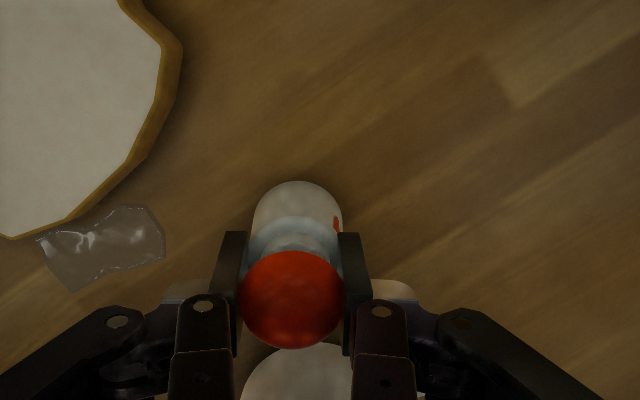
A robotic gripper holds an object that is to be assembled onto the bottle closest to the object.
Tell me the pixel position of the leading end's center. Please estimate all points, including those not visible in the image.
x=292, y=293
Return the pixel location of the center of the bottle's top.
x=294, y=277
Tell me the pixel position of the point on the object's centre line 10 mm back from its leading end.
x=291, y=315
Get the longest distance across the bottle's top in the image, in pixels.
74
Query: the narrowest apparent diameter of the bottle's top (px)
67
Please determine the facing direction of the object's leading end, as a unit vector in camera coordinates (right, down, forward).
[-0.04, -0.42, 0.91]
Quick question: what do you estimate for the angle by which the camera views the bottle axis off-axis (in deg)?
25
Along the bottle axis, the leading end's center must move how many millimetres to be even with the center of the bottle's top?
6.0 mm
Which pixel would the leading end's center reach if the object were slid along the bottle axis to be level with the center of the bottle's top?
x=293, y=284
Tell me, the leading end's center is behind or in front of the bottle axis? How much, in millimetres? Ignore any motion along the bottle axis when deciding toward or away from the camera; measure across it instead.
2.4 mm behind
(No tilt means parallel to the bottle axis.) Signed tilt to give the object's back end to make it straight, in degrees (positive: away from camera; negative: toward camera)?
-9°
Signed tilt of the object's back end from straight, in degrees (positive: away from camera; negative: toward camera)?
+9°
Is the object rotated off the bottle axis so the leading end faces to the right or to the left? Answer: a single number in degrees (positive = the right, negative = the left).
-2
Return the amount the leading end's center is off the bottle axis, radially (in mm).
2.4
